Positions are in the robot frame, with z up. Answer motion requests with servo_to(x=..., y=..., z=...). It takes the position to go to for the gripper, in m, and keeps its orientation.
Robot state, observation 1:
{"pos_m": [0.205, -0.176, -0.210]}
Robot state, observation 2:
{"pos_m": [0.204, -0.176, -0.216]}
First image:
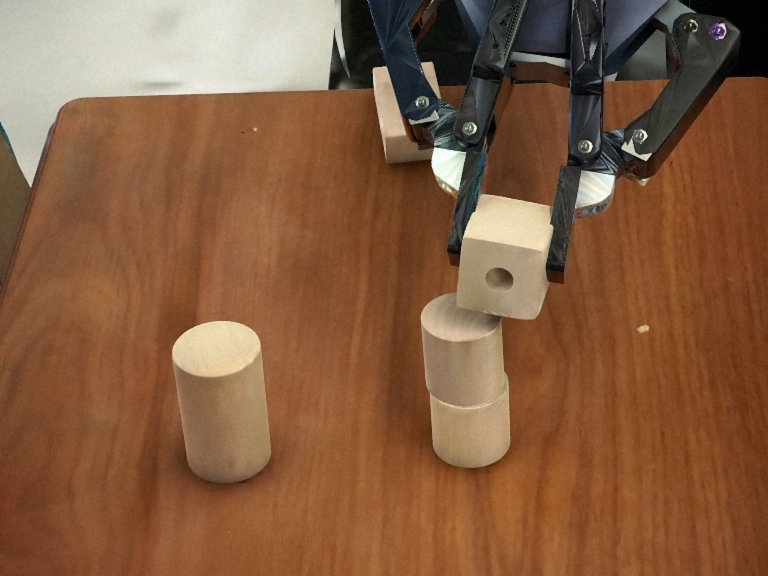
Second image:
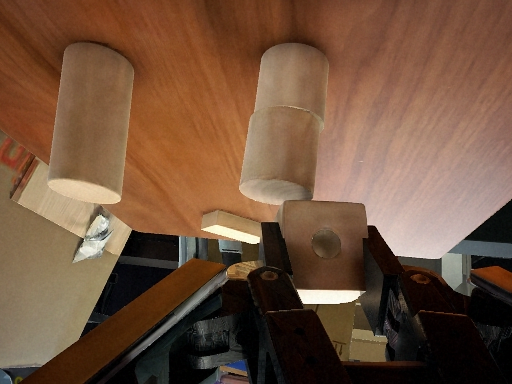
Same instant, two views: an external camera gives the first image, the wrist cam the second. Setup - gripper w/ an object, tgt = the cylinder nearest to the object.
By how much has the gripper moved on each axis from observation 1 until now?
[-0.001, 0.000, -0.006]
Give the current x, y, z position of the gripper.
[0.204, -0.176, -0.216]
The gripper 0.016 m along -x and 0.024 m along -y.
servo_to(x=0.188, y=-0.200, z=-0.216)
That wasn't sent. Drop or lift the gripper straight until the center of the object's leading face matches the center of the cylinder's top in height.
servo_to(x=0.204, y=-0.176, z=-0.224)
